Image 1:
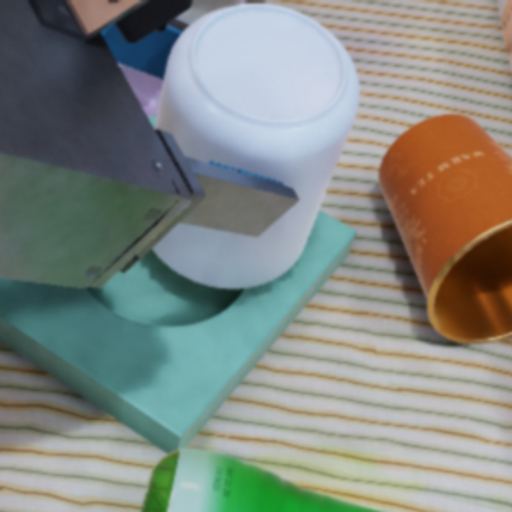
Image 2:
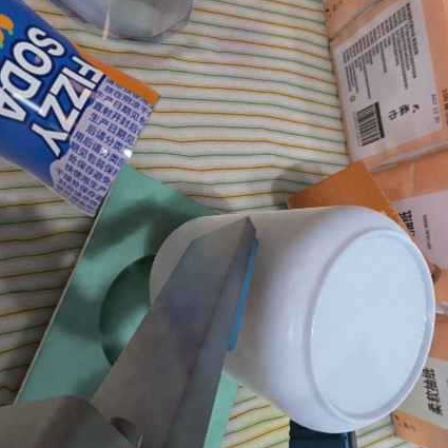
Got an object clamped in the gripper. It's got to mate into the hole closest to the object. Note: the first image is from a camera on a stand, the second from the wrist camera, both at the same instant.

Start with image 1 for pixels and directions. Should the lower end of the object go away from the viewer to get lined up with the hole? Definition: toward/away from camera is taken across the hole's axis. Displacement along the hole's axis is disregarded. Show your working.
Image 1: leading end at [223, 217], hole at [162, 256]
Image 2: leading end at [211, 282], hole at [168, 320]
Let g be the gap along the axis, d the offset away from image 1's camera, and s the offset to the right in image 1
s ≈ 23.5 mm
In image 1 it looks 20.9 mm out along the axis: 0.66 g + 0.75 d - 0.03 s = 20.9
In image 2 it looks -27.7 mm across the axis (down is positive): -0.9 d - 0.44 s = -27.7
Solving: g = 10.8 mm, d = 19.3 mm
Answer: No
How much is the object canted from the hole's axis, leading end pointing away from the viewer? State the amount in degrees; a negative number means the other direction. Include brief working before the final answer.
If it were straight, the object would be seen about 44° from end-on
It's seen about 37° from end-on
Its rear end leans 44 - 37 = 7° toward the viewer, so its leading end points away from the viewer
Answer: 7
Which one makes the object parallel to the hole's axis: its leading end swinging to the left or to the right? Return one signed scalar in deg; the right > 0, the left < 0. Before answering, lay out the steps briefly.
Leading end at [223, 217]
50 mm back along its center line: [245, 144]
If it were straight, that would be at [241, 133]
The difference has a component of 5.0 px to the right
At about 2.48 px/mm, that's 5.0 / 2.48 = 2.0 mm
Its rear end leans asin(2.0 / 50) = 2° that way, so its leading end points to the left
Answer: 2
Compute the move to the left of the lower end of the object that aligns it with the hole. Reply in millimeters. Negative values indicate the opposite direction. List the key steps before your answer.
Leading end at [223, 217], hole at [162, 256]
Gap along the axis ≈ 10.8 mm
Pushed straight in, it lands at [220, 233]
Its miss has a component of 52.9 px to the right
Scale that way ≈ 2.25 px/mm
Offset = 52.9 / 2.25 = 23.5 mm
Answer: 23.5
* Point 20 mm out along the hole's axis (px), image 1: [167, 225]
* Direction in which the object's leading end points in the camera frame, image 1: [-0.11, 0.49, 0.87]
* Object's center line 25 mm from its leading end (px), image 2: [237, 289]
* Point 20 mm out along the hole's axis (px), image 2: [182, 325]
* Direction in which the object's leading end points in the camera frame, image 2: [-0.44, -0.06, 0.89]
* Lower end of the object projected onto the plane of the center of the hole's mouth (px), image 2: [203, 282]
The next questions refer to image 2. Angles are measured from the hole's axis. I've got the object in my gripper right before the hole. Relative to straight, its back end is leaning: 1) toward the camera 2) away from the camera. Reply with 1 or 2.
2
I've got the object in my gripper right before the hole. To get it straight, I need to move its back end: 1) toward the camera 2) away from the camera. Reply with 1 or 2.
1
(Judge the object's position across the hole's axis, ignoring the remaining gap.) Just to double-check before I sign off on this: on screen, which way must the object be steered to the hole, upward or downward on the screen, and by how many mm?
Downward, 25.0 mm
